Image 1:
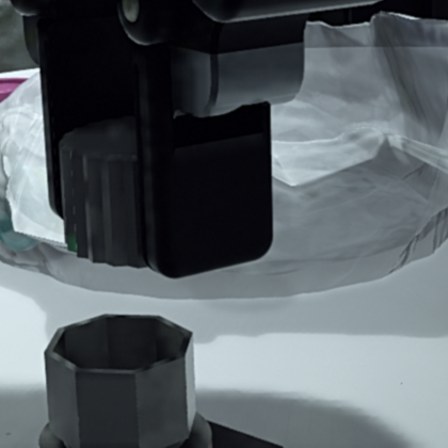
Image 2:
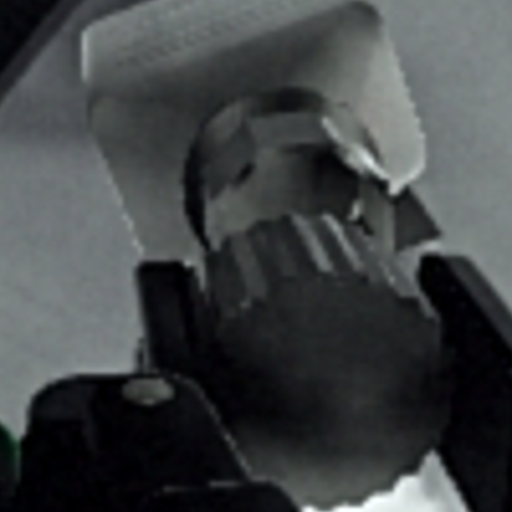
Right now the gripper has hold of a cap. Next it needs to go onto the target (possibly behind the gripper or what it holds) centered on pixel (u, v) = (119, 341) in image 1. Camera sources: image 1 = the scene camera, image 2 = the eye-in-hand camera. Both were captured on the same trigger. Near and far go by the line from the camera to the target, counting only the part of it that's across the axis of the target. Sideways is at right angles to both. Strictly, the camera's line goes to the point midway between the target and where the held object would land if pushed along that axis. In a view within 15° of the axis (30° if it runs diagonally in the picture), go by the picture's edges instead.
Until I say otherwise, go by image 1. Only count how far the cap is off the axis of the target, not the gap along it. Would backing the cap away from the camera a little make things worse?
No
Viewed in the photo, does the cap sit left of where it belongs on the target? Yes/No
No
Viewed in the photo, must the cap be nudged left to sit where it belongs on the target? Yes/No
Yes
